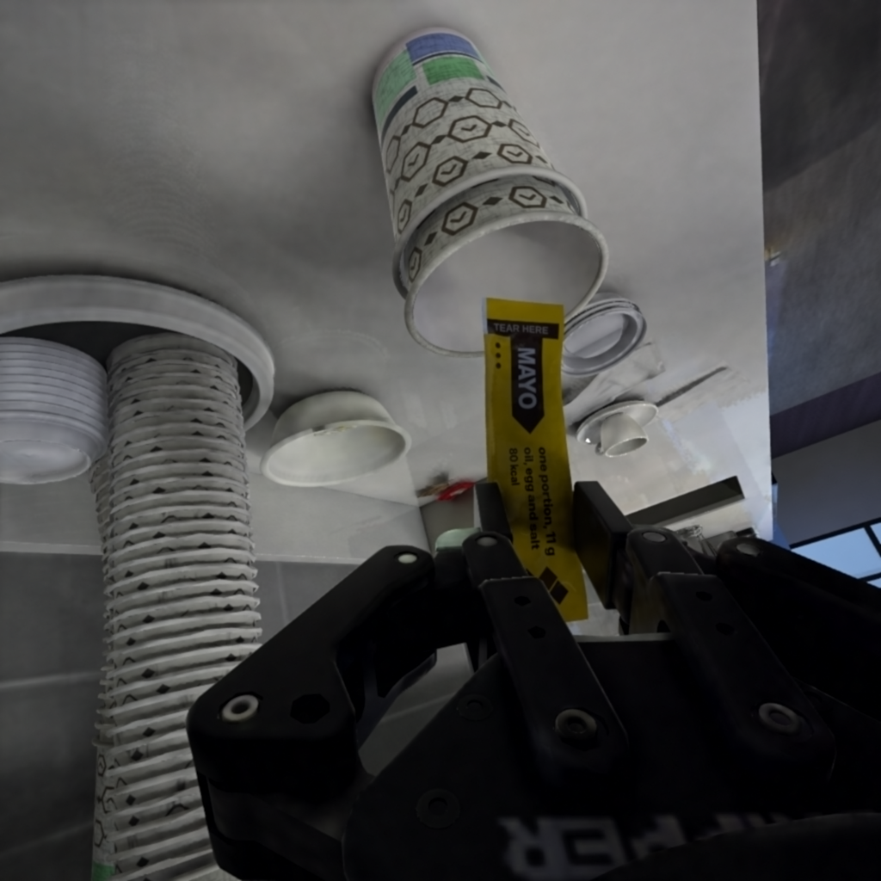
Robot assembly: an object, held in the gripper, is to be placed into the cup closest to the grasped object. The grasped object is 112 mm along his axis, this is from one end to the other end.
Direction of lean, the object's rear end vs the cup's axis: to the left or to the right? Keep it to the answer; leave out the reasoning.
left
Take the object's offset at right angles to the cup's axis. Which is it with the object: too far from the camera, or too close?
Too close to the camera, 33 mm.
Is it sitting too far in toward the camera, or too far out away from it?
Too far in toward the camera
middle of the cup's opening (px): (506, 297)
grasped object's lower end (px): (522, 300)
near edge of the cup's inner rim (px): (481, 236)
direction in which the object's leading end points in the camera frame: [0.00, -0.95, 0.32]
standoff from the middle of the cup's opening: 26 mm
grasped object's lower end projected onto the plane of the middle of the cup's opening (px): (501, 246)
